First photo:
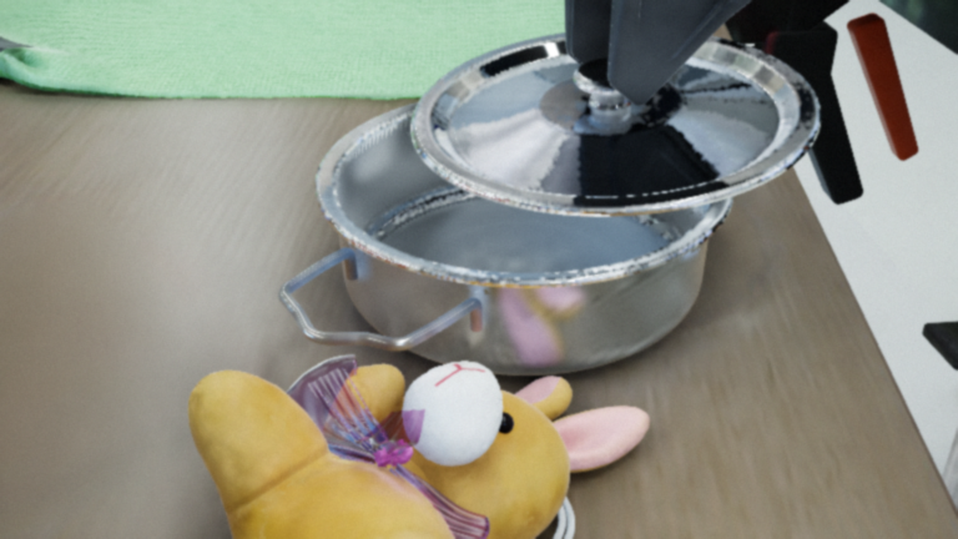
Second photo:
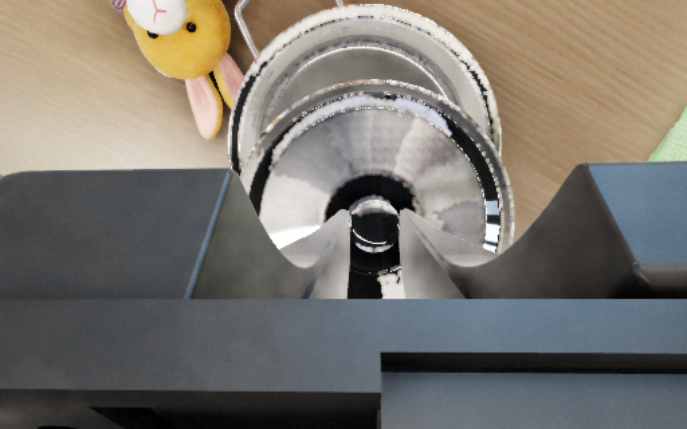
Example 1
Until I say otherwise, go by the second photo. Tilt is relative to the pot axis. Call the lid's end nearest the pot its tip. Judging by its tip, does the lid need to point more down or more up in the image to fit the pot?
up

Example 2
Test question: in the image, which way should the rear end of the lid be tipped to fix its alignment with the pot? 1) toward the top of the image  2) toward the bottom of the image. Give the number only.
2

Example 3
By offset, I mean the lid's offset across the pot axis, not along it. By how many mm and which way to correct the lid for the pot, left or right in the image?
2.9 mm left

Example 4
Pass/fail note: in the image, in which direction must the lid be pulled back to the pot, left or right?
Left

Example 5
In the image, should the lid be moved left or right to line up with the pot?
Left

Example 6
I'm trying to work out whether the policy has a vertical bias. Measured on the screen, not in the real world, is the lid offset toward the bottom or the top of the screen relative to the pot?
Bottom
